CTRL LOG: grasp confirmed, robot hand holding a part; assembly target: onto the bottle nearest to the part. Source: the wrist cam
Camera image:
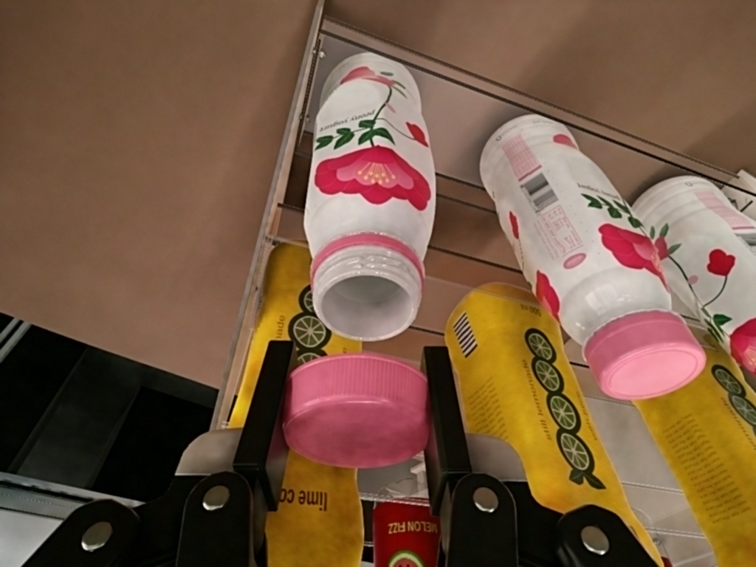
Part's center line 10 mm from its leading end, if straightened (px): (357, 431)
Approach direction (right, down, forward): [-0.01, -0.68, 0.73]
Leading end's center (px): (358, 397)
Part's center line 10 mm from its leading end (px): (357, 431)
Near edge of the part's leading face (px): (359, 352)
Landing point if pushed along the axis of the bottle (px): (361, 308)
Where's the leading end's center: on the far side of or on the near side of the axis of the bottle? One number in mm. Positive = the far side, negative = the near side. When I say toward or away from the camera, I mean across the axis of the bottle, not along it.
-1
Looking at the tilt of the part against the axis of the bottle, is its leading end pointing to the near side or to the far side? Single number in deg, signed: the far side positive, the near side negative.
-1
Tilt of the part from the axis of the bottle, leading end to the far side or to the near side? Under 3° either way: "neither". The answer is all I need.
neither
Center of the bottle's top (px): (367, 309)
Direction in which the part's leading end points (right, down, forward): [0.00, -0.70, 0.72]
